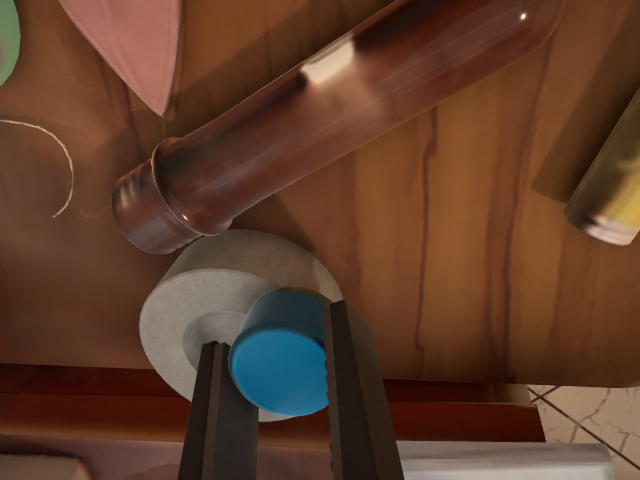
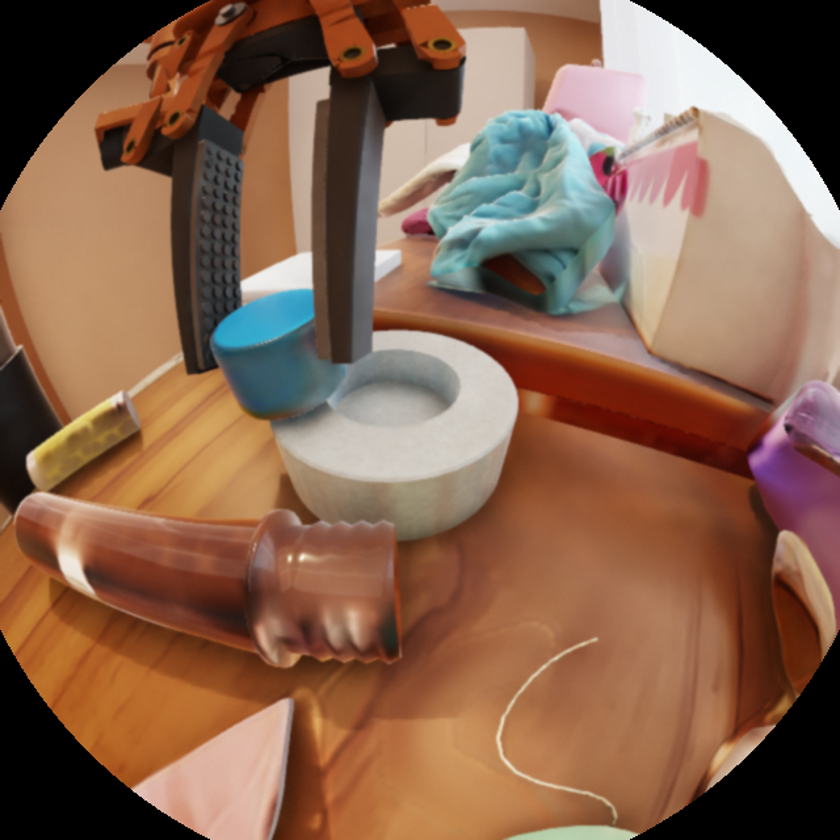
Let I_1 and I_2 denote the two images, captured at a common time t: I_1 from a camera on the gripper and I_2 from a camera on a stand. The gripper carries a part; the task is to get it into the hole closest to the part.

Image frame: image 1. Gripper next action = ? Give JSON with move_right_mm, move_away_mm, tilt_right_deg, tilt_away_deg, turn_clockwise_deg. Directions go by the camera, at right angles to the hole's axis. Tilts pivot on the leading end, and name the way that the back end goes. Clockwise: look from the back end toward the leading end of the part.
{"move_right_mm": -16.1, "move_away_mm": 23.1, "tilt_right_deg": 1, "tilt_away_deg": 6, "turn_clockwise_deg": 0}
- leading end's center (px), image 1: (297, 330)
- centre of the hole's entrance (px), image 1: (235, 354)
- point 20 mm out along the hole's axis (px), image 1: (214, 400)
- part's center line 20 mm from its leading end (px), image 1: (283, 372)
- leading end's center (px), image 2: (290, 380)
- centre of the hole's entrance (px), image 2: (392, 381)
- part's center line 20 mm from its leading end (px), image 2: (268, 316)
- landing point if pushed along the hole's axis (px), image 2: (292, 388)
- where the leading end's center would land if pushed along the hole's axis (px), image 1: (299, 324)
